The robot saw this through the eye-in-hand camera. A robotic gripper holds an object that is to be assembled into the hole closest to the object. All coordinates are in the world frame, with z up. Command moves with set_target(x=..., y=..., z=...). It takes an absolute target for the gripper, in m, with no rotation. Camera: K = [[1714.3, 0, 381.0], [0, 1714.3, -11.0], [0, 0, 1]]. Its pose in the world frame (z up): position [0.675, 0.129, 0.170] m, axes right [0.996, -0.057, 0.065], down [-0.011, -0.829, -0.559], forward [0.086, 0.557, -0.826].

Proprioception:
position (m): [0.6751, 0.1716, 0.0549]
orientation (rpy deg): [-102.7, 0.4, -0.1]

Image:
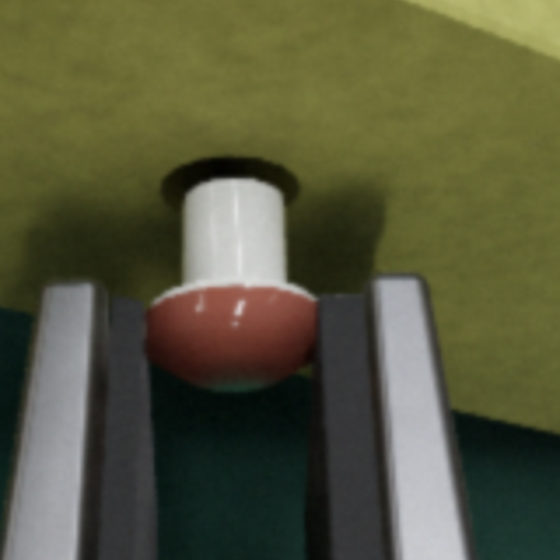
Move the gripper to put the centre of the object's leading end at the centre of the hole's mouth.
set_target(x=0.6748, y=0.1750, z=0.0501)

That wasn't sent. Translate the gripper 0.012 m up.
set_target(x=0.6751, y=0.1716, z=0.0669)
